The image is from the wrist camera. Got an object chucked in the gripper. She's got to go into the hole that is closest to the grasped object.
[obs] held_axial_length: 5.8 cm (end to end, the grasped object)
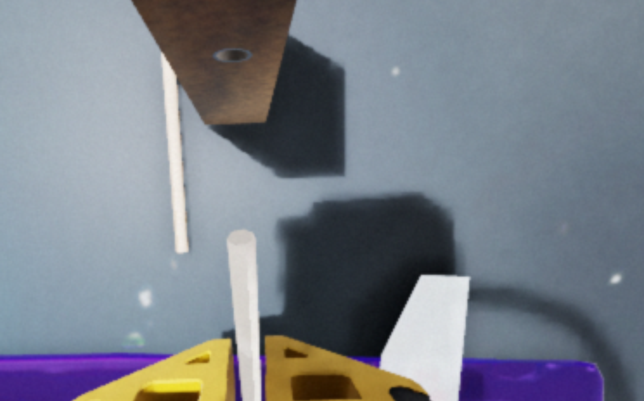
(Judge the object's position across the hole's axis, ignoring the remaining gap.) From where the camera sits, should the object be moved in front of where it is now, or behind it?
behind
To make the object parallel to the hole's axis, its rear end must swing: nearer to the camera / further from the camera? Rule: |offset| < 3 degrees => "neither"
nearer
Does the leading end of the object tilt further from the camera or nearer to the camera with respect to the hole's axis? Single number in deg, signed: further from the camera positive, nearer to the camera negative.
-32
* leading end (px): [241, 237]
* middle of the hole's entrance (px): [232, 55]
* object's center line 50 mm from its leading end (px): [251, 392]
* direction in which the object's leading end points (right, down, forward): [-0.03, -0.75, -0.67]
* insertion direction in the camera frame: [-0.04, -0.99, -0.16]
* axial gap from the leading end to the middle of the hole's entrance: 31.0 mm
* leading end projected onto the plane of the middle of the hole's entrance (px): [232, 44]
